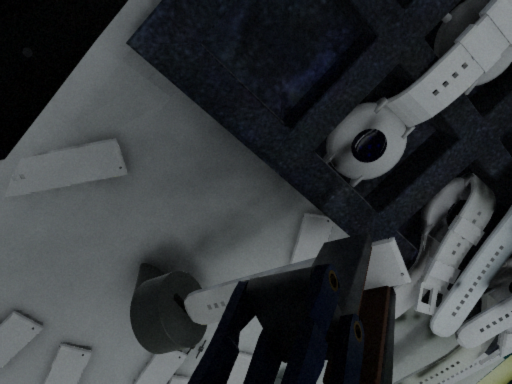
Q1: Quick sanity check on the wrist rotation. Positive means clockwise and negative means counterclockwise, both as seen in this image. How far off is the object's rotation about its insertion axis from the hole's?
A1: 20°
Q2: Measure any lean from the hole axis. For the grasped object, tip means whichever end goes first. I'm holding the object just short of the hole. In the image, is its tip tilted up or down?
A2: Up
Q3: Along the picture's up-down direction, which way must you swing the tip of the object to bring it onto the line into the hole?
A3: Downward
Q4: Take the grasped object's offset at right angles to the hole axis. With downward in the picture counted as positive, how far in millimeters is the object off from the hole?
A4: +2.2 mm
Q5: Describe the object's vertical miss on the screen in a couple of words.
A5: Too far down
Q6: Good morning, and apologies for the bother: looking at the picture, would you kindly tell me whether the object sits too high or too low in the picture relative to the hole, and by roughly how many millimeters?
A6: Too low, by 2.2 mm
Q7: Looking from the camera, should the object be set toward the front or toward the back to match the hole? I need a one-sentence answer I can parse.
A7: It should be set toward the back.
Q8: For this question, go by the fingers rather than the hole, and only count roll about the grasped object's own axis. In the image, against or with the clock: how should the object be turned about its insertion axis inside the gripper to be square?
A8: against the clock
